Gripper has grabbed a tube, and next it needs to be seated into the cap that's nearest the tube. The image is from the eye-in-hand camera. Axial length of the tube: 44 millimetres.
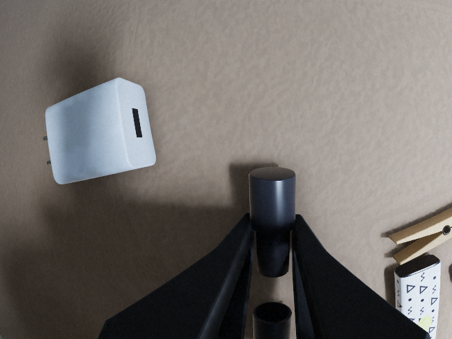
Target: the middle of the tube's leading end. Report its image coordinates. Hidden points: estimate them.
(273, 268)
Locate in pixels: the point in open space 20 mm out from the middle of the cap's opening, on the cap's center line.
(273, 276)
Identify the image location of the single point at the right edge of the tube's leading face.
(289, 267)
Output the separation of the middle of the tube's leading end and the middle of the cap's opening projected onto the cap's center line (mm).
23.5 mm
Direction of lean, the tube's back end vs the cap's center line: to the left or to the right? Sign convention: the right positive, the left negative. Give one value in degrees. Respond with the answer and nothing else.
-1.3
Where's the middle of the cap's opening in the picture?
(272, 311)
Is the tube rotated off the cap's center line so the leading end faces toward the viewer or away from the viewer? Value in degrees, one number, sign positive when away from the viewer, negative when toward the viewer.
8.8
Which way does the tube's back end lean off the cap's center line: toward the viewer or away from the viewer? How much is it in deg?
Toward, 8.8 deg
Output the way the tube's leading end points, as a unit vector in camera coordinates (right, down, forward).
[0.00, 0.99, 0.10]
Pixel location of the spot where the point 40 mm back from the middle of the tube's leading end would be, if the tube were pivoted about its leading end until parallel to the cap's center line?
(275, 178)
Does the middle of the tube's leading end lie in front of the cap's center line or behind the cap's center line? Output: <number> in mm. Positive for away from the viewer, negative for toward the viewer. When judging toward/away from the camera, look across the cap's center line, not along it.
1.9
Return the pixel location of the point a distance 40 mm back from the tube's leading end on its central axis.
(272, 181)
